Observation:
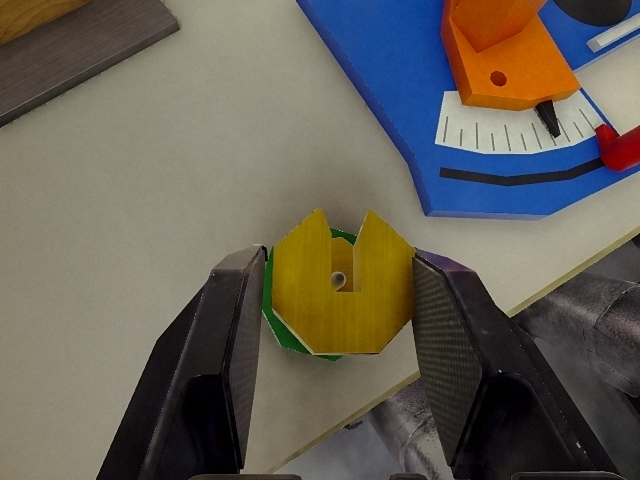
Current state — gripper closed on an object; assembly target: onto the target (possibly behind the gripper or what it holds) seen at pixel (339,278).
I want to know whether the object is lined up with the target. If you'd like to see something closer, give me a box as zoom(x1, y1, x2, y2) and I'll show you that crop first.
zoom(220, 190, 430, 400)
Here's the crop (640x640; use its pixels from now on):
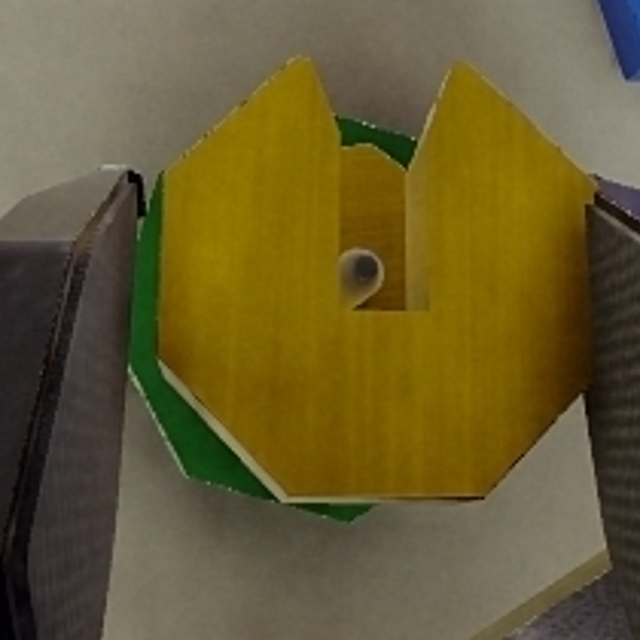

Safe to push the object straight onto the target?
No. Swing the object's rear end 4° right and 4° toward the bottom of the picture, pivoting on its leading end. Move the object 3.6 mm right and 5.8 mm toward the top of the picture. Then guide it straight on.

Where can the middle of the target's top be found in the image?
(364, 268)

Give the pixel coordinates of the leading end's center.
(367, 297)

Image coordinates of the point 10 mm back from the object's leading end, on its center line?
(379, 274)

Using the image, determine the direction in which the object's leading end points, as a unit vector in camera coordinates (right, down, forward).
[-0.06, 0.31, 0.95]

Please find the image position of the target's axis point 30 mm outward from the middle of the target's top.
(427, 215)

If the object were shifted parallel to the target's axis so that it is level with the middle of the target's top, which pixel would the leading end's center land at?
(331, 322)

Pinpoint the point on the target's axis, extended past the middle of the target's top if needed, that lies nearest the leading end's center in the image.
(404, 234)

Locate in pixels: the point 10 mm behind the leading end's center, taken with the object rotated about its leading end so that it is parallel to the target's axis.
(389, 281)

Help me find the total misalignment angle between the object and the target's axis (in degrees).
6°
